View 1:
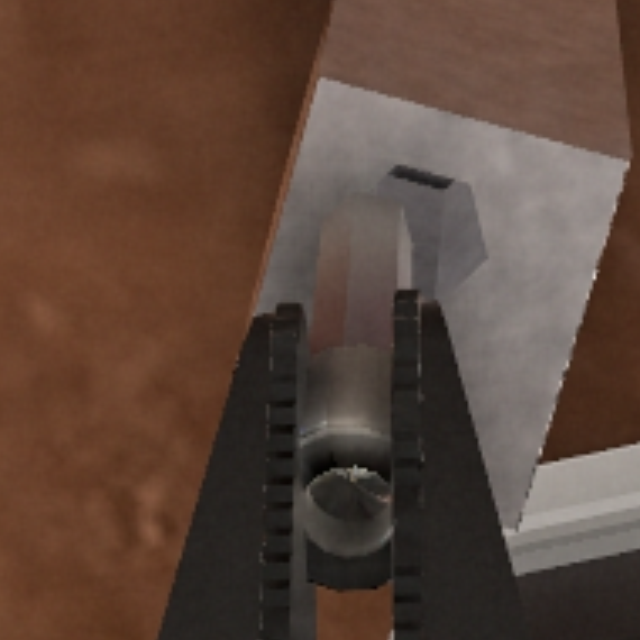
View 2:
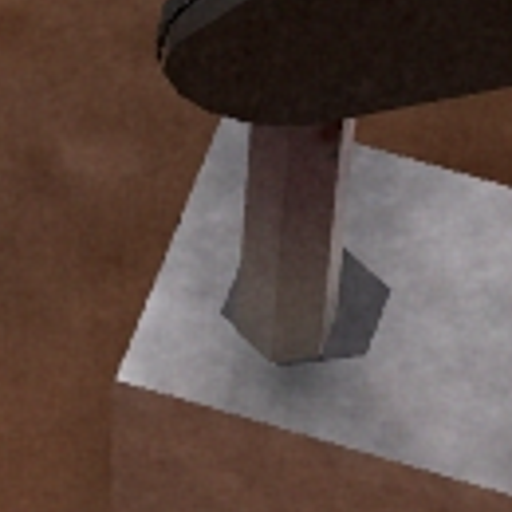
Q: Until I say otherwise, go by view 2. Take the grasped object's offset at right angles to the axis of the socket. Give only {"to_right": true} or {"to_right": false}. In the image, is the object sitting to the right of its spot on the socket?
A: {"to_right": false}
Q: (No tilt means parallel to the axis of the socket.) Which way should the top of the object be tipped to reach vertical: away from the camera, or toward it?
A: toward
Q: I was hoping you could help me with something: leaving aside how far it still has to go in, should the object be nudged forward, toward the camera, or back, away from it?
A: back
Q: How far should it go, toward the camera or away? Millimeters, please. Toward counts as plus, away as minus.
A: -2 mm
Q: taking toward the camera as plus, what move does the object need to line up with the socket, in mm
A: -2 mm
